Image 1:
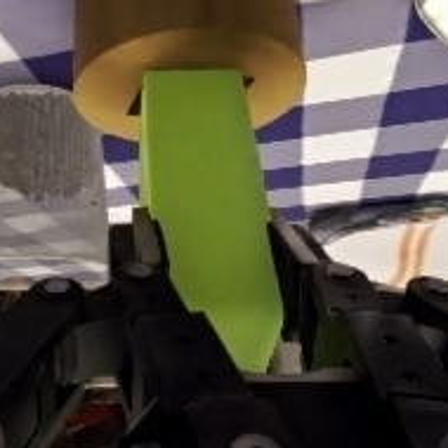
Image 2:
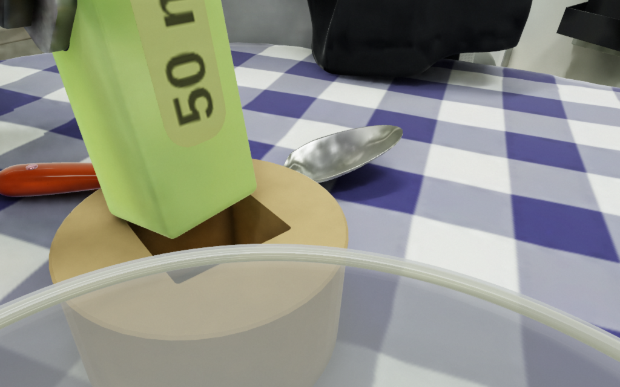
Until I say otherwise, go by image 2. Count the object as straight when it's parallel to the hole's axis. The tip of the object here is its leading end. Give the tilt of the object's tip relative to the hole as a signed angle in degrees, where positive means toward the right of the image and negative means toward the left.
+7°
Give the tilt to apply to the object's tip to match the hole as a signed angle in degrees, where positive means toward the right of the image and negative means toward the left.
-7°
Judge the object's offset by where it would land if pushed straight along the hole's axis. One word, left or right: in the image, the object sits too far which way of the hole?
left
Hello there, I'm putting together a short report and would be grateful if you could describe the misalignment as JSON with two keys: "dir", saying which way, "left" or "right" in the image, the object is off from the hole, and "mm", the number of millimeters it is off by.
{"dir": "left", "mm": 5.3}
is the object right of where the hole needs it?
no
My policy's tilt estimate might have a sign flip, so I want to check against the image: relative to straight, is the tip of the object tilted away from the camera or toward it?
The tip is tilted toward the camera.
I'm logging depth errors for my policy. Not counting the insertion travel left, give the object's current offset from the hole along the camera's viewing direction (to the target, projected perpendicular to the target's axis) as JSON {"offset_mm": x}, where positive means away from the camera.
{"offset_mm": 4.9}
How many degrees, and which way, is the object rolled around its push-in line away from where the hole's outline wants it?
11° counterclockwise.
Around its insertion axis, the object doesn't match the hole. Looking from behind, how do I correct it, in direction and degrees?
Clockwise by 11°
